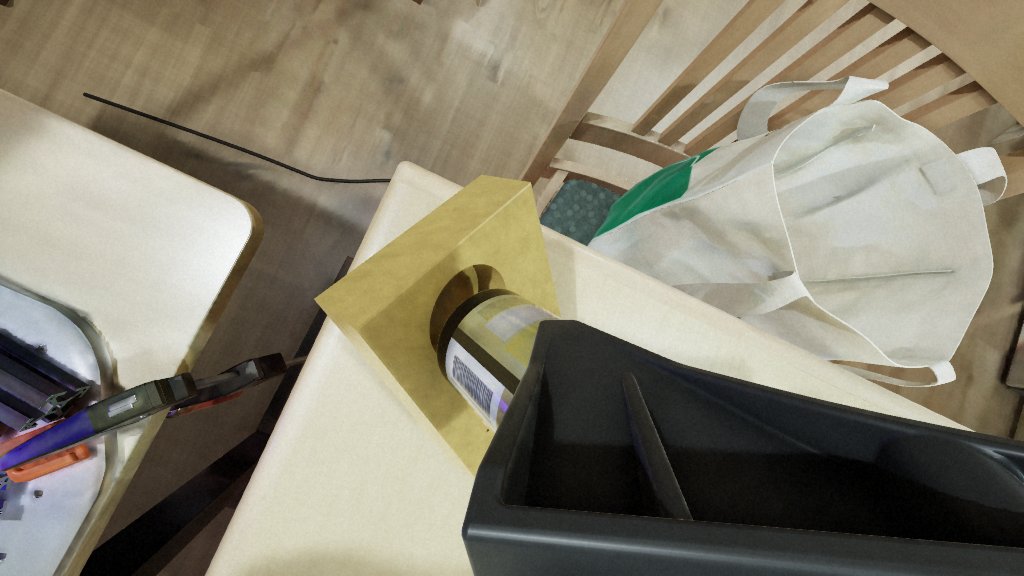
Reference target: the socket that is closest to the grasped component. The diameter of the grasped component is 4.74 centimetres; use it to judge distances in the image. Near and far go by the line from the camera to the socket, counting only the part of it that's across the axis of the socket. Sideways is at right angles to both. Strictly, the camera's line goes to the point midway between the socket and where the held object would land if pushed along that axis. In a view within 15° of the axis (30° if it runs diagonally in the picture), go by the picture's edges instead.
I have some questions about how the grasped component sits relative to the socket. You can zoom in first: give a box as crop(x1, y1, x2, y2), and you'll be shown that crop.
crop(340, 190, 570, 420)
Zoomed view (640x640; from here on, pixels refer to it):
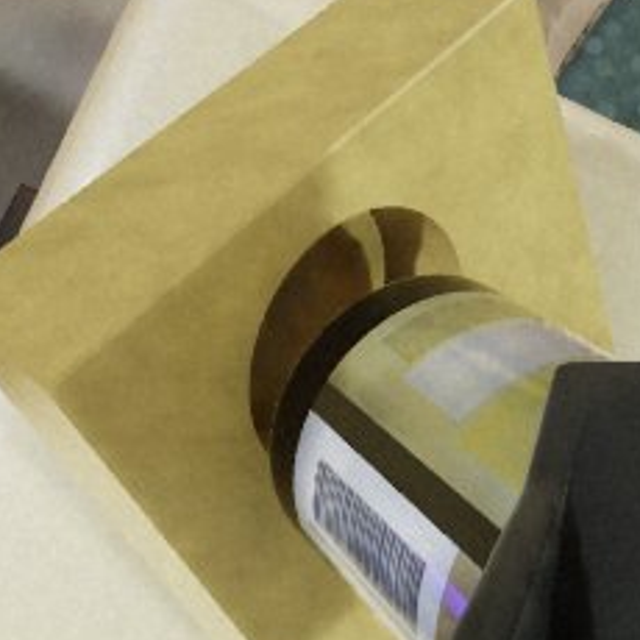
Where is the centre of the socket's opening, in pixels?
[367, 345]
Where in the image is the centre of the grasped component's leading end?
[402, 411]
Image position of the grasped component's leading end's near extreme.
[294, 353]
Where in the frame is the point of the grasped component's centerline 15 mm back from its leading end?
[454, 453]
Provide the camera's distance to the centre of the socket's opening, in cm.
17.1 cm
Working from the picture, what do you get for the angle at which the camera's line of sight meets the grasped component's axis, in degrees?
41
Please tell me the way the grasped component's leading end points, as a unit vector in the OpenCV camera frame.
[-0.57, -0.31, 0.76]
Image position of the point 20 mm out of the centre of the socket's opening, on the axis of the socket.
[455, 389]
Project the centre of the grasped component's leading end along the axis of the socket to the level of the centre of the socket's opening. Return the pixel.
[343, 379]
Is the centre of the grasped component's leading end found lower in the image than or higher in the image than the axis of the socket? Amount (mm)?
7 mm lower
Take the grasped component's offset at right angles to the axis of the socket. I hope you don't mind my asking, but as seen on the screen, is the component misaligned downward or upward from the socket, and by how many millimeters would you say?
Downward, 7 mm
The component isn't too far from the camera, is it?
No, it isn't.
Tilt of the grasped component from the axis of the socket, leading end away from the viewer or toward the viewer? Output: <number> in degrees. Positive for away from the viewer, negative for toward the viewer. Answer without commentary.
13
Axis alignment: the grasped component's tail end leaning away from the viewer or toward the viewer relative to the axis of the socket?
Toward
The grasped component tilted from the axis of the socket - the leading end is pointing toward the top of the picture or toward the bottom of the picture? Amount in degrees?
7° up
